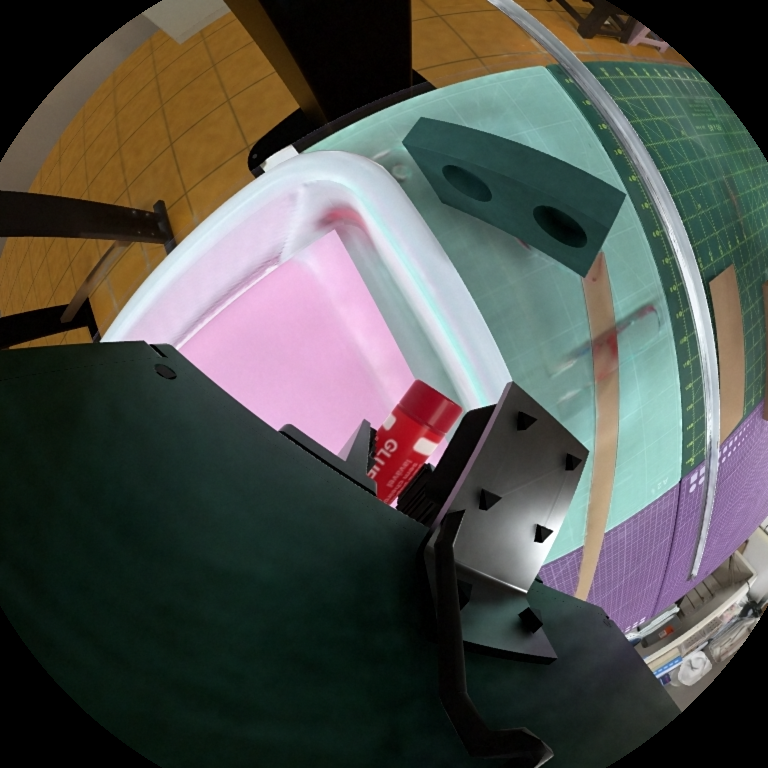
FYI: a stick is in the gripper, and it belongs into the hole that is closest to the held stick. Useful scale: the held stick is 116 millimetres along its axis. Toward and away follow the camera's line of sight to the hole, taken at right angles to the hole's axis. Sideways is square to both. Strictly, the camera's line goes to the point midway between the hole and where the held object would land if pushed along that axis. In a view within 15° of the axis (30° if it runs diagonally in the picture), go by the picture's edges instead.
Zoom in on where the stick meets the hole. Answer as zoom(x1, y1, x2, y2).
zoom(180, 50, 650, 520)
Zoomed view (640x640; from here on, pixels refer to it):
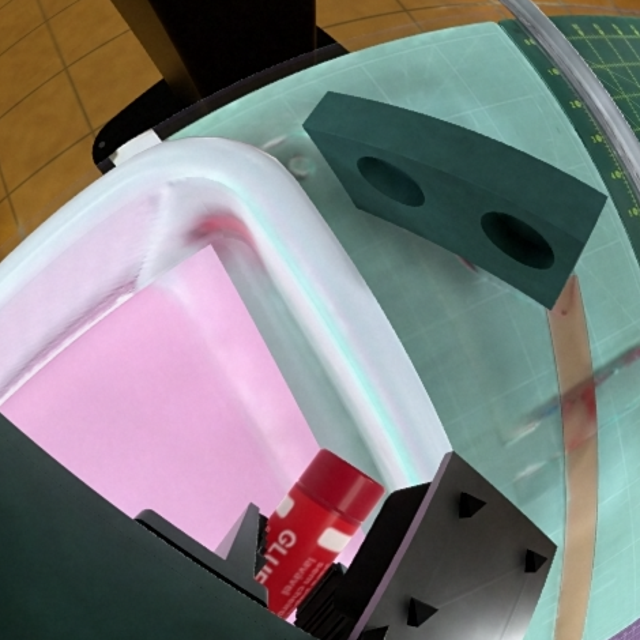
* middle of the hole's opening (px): (517, 241)
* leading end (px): (354, 468)
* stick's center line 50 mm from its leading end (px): (275, 584)
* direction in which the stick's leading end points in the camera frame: [0.55, -0.84, -0.06]
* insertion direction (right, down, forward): [0.51, -0.81, -0.29]
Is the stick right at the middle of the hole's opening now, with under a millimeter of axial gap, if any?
no
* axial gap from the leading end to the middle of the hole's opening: 98.4 mm
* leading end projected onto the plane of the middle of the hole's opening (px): (504, 233)
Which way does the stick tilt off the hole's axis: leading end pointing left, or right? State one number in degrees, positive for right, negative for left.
-2
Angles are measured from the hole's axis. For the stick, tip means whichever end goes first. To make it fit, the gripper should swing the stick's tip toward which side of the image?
Right
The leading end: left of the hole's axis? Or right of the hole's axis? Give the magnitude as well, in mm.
left, 5.2 mm
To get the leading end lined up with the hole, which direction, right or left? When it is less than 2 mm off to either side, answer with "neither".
right
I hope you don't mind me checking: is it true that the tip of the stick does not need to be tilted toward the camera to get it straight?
No
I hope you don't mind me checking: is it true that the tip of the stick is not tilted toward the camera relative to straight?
Yes
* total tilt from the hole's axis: 13°
